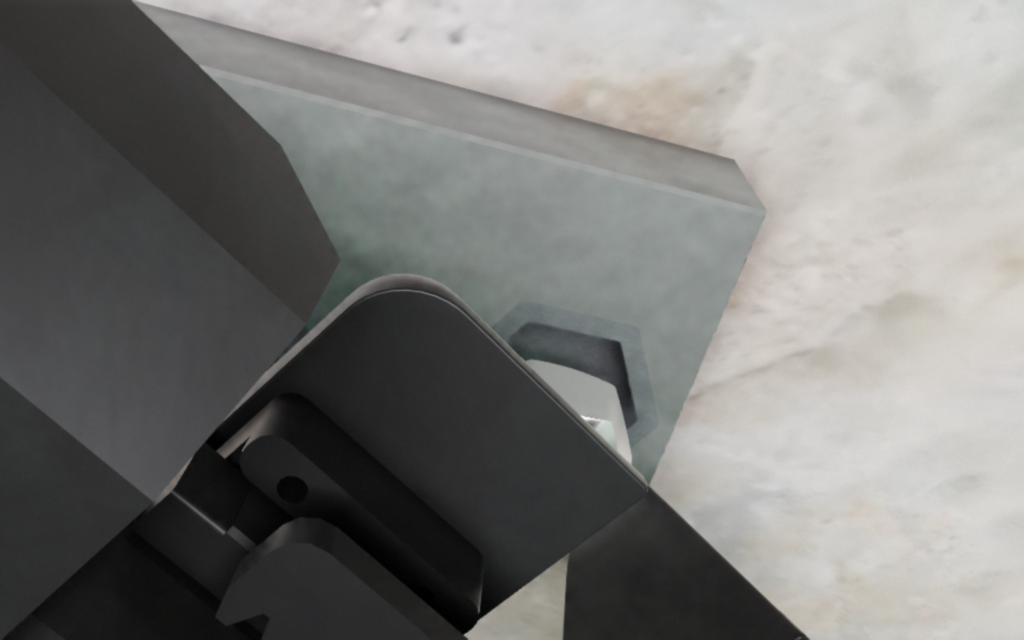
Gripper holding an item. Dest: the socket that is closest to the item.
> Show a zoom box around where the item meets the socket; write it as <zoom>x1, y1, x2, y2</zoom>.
<zoom>330, 250, 650, 570</zoom>
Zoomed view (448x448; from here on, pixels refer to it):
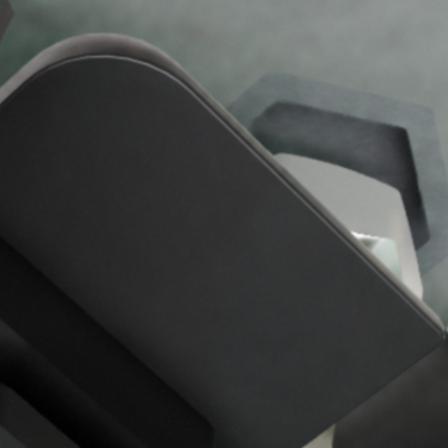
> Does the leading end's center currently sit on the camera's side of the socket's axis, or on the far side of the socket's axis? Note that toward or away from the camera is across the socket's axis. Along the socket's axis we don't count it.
camera's side
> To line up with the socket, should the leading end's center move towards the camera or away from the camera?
away
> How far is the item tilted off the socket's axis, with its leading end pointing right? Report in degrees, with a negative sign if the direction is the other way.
10
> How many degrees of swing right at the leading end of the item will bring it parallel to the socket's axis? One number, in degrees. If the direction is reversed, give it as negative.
-10
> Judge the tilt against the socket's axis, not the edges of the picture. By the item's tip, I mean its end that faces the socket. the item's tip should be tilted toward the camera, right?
yes
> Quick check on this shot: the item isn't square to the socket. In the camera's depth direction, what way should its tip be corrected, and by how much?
Toward the camera, 2°
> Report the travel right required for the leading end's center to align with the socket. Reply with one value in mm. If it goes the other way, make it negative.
0
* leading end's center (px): [308, 248]
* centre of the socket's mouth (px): [307, 212]
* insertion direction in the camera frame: [-0.05, -0.48, 0.87]
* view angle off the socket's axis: 33 degrees
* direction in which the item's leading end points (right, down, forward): [0.13, -0.48, 0.87]
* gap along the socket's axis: 11 mm
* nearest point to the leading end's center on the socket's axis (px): [315, 266]
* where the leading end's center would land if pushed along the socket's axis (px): [301, 194]
